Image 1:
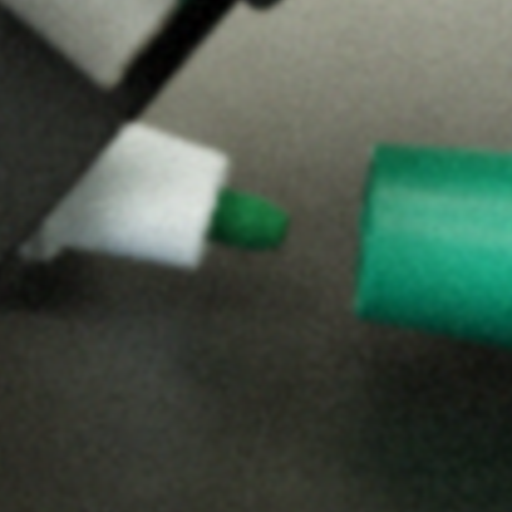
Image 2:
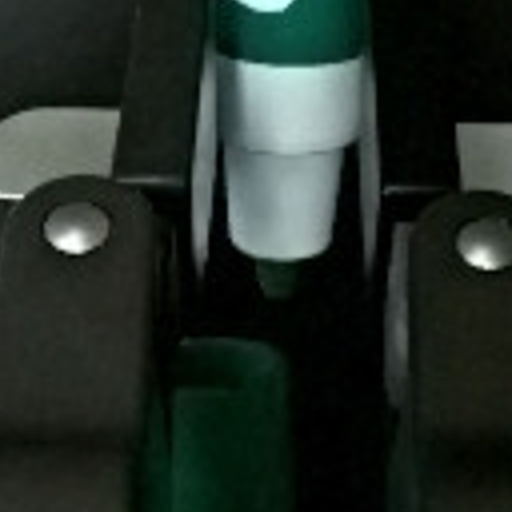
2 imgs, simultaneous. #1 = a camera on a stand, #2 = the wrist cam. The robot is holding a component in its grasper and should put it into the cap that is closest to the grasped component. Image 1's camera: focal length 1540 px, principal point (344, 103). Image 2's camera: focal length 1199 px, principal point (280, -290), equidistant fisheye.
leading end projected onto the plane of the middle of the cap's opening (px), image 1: (359, 240)
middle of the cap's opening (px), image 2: (214, 363)
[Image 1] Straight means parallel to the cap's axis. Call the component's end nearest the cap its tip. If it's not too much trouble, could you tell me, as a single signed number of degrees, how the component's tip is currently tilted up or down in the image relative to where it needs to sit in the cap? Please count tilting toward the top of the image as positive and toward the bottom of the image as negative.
-9°
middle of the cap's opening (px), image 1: (364, 229)
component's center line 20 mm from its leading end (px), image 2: (284, 134)
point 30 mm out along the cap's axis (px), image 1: (28, 193)
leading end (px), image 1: (286, 232)
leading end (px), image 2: (278, 294)
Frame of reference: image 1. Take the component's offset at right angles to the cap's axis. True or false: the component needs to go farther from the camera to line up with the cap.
False
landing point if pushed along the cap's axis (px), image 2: (281, 348)
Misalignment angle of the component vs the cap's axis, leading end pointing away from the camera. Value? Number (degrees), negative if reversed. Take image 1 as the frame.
-1
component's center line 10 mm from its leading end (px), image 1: (183, 205)
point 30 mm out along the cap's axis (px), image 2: (199, 110)
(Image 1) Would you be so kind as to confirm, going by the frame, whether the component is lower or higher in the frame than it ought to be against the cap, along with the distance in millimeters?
Lower, 1.1 mm
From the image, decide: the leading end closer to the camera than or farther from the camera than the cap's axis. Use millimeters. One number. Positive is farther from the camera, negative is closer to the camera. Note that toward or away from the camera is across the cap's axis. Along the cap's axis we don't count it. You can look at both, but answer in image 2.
3.3
